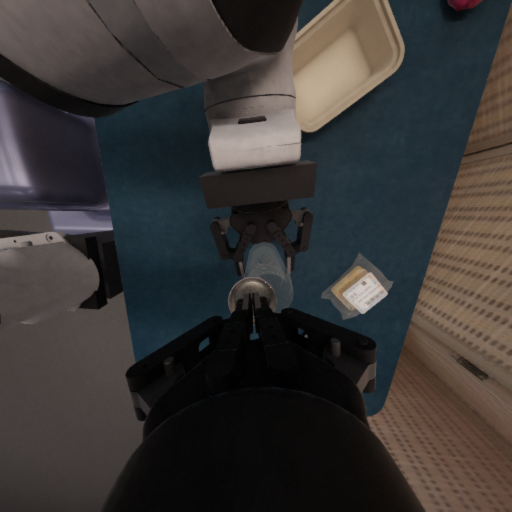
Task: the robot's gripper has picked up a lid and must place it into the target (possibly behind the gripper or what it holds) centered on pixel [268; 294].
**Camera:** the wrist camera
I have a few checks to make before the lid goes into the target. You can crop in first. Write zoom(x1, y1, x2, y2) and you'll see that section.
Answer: zoom(170, 220, 310, 360)
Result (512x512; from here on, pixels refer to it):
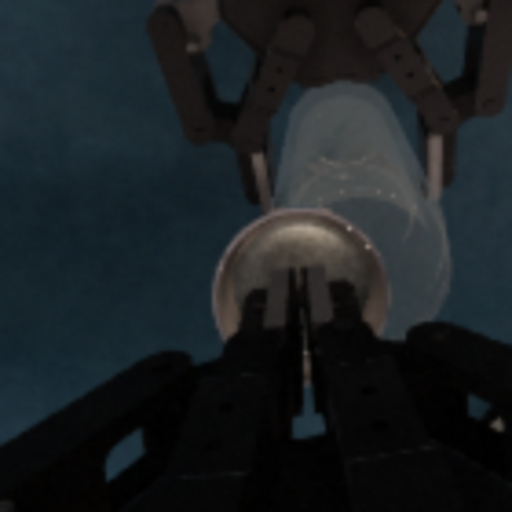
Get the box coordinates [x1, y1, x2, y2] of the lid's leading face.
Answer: [227, 205, 374, 353]
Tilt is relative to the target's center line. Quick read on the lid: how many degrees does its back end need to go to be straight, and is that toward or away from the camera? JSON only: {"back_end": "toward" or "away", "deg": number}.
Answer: {"back_end": "away", "deg": 15}
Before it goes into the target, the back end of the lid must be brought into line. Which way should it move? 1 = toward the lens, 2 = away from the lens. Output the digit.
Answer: 2
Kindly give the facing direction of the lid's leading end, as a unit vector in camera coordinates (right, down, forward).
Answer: [-0.02, 0.01, 1.00]
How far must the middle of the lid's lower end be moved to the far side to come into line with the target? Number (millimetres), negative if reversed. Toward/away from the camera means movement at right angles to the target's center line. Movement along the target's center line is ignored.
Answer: 3
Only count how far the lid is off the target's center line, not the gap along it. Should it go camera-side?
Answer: No.
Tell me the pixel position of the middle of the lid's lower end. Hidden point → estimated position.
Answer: (301, 279)
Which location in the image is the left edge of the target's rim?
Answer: (278, 275)
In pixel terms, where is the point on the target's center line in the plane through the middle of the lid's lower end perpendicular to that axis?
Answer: (361, 286)
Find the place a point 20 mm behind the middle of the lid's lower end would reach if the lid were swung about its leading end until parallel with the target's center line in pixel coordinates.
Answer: (299, 312)
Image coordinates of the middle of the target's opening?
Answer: (359, 273)
